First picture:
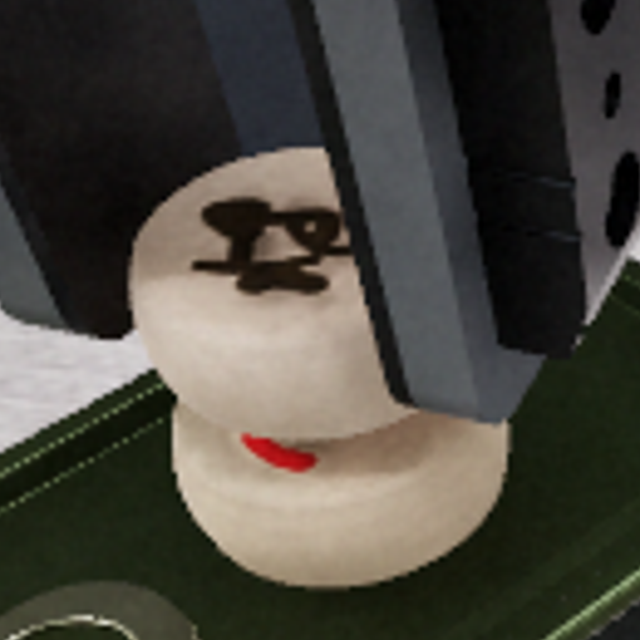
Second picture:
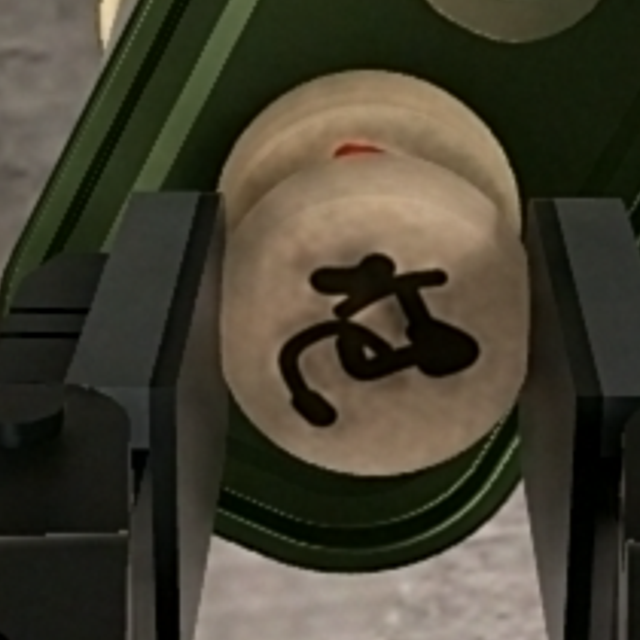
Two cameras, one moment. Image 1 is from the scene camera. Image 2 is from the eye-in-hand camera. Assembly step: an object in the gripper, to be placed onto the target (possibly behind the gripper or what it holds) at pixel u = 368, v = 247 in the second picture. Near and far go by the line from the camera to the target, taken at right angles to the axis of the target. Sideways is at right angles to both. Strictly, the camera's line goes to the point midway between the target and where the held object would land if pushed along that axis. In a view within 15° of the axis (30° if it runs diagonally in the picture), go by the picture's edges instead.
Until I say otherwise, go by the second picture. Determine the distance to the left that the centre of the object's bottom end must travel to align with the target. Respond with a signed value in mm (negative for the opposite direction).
0.3
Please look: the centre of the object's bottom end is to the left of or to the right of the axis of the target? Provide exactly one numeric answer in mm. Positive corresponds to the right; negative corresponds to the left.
0.3
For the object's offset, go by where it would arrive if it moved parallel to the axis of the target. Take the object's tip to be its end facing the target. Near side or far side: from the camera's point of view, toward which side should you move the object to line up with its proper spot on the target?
Near side
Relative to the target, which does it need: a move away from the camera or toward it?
toward
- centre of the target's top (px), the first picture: [329, 390]
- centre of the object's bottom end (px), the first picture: [328, 343]
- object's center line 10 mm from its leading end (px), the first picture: [300, 232]
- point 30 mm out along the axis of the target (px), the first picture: [219, 27]
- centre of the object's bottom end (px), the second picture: [375, 285]
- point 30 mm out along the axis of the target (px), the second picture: [378, 429]
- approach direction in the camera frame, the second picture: [-0.03, -0.37, 0.93]
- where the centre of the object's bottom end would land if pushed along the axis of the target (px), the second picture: [374, 271]
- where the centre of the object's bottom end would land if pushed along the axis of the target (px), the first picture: [336, 371]
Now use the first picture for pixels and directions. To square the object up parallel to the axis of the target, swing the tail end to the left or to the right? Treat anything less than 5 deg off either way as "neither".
neither
